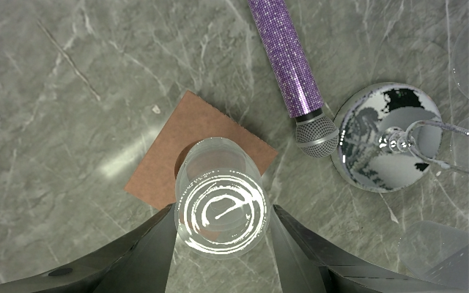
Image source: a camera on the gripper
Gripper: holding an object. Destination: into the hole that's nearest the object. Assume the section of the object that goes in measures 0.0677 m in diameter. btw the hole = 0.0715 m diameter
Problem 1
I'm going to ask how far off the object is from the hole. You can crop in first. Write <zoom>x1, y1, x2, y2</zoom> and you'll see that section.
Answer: <zoom>130, 60, 300, 230</zoom>
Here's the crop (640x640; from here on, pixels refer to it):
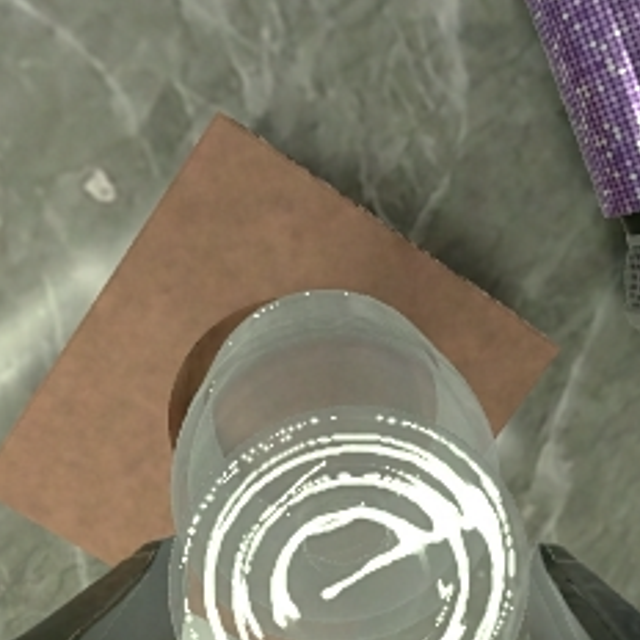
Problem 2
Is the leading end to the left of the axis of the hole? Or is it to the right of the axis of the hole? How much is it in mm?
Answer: Right, 8.1 mm
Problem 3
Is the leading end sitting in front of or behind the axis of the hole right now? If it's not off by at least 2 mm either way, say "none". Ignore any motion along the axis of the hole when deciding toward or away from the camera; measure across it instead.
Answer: In front
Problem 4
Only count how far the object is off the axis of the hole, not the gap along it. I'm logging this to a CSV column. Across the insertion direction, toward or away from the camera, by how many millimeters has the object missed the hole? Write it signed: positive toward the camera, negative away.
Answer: 4.8
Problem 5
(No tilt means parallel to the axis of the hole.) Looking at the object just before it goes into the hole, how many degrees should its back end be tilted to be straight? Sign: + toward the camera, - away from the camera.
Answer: -2°
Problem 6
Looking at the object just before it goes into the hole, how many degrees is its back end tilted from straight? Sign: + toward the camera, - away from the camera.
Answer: +2°
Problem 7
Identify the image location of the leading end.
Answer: (326, 408)
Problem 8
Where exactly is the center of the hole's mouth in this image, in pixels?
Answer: (297, 422)
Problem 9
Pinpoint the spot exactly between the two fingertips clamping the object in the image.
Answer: (353, 523)
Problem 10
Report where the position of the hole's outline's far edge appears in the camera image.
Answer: (290, 541)
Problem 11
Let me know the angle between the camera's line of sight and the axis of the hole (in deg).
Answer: 17°
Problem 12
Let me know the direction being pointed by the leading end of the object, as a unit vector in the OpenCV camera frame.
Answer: [-0.11, -0.14, 0.98]
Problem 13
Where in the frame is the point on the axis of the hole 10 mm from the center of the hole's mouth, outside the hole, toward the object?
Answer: (295, 432)
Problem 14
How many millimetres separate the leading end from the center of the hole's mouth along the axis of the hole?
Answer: Unclear from this far: roughly 0 to 12 mm. A closer look would help.
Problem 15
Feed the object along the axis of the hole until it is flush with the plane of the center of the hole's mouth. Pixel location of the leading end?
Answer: (326, 407)
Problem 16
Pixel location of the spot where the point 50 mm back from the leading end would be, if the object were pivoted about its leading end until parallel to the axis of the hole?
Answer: (326, 469)
